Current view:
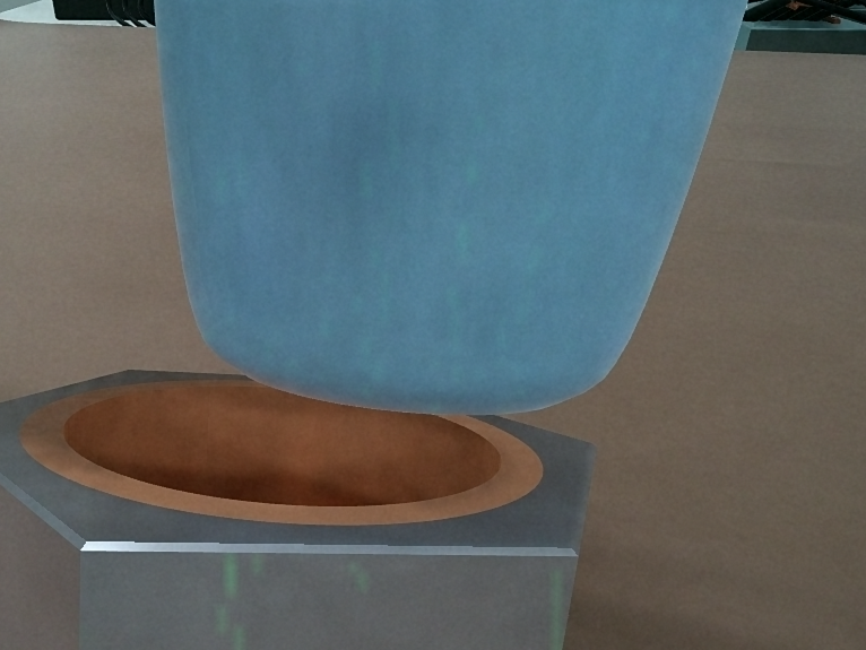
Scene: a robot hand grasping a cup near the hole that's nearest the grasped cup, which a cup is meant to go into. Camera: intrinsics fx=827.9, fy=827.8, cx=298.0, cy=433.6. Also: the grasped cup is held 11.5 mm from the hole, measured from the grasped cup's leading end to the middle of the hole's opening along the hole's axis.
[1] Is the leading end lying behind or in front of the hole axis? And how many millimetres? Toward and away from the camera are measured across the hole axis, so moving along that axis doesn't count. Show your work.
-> Leading end at (396, 377), hole at (284, 432)
Gap along the axis ≈ 11.5 mm
Pushed straight in, it lands at (388, 455)
Its miss has a component of 13.8 px toward the viewer
Scale that way ≈ 1.76 px/mm
Offset = 13.8 / 1.76 = 7.8 mm
Answer: 7.8 mm in front
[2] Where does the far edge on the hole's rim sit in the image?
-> (298, 389)
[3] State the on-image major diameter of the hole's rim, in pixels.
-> 436
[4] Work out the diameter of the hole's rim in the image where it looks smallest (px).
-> 116
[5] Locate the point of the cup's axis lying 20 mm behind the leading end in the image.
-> (412, 231)
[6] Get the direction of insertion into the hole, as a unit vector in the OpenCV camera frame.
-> [-0.08, 0.96, 0.26]
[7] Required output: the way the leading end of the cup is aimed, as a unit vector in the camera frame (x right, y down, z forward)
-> [-0.07, 0.96, 0.26]
